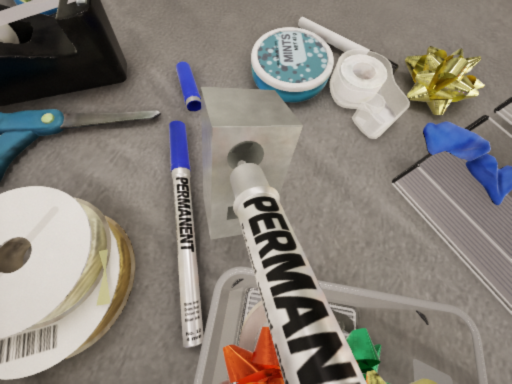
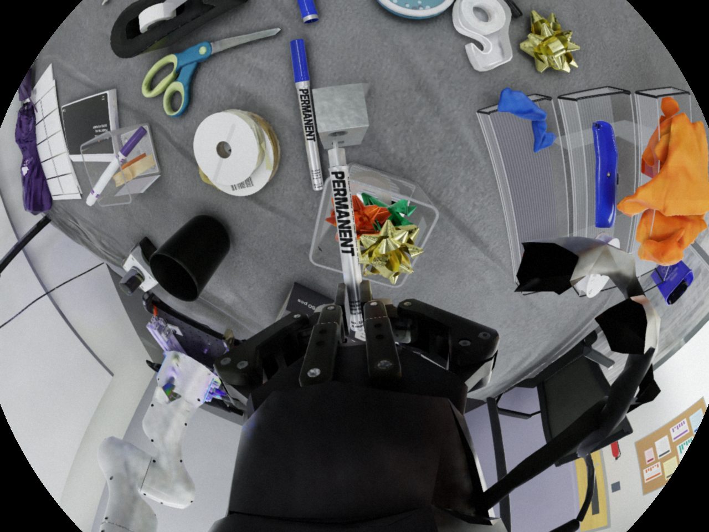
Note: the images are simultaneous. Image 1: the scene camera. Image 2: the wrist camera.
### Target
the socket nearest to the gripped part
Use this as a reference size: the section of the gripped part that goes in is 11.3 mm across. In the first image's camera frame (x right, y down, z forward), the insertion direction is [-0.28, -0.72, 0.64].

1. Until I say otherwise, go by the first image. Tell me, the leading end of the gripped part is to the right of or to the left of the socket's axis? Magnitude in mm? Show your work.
Leading end at [241, 162], socket at [245, 157]
Gap along the axis ≈ 2.9 mm
Pushed straight in, it lands at [239, 157]
Its miss has a component of 6.2 px left
Scale that way ≈ 2.69 px/mm
Offset = 6.2 / 2.69 = 2.3 mm
Answer: Left, 2.3 mm

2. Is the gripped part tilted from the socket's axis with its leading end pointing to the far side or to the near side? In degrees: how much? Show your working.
If it were straight, the gripped part would be seen about 41° from end-on
It's seen about 38° from end-on
Its rear end leans 41 - 38 = 3° to the near side, so its leading end points to the far side
Answer: Far side, 3 degrees

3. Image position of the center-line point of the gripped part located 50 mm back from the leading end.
[294, 305]

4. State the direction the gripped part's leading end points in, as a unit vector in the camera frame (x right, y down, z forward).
[-0.27, -0.68, 0.69]

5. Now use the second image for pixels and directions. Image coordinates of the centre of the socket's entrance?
[338, 133]

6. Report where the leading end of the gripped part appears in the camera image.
[334, 138]

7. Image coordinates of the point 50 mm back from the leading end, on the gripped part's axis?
[343, 209]

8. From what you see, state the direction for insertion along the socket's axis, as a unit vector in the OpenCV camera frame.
[-0.14, -0.95, -0.28]

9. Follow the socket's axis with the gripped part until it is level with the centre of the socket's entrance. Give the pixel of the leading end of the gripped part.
[334, 134]

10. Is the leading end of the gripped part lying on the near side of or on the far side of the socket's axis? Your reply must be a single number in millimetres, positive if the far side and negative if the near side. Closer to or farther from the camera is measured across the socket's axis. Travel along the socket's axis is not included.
-0.2
